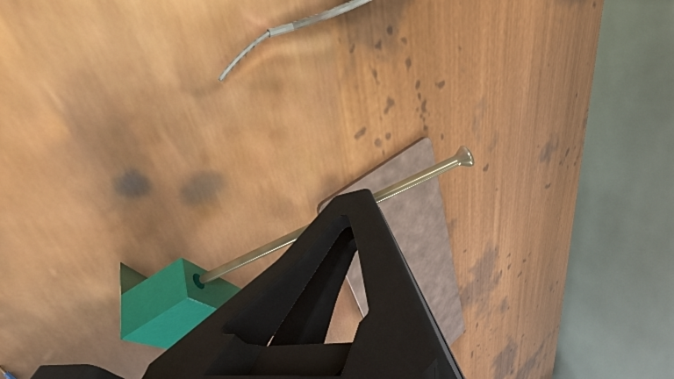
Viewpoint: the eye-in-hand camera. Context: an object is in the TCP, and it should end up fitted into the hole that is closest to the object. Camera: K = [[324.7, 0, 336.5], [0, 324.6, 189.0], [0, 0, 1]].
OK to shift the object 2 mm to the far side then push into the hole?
Not yet. That move goes the wrong way. Swing the object's rear end 6° toward the top of the picture and 10° to the far side, pivoting on its leading end. Move the object 2 mm to the near side. Then push it straight in.

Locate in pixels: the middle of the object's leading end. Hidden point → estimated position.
(202, 279)

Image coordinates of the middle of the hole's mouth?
(198, 281)

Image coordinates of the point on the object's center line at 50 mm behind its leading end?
(309, 229)

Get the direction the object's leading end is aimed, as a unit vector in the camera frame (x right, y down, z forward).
[-0.89, 0.43, 0.17]

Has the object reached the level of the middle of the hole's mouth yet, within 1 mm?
yes

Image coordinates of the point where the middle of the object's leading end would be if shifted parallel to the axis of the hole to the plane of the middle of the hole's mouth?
(201, 280)

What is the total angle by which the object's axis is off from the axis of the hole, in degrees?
12°
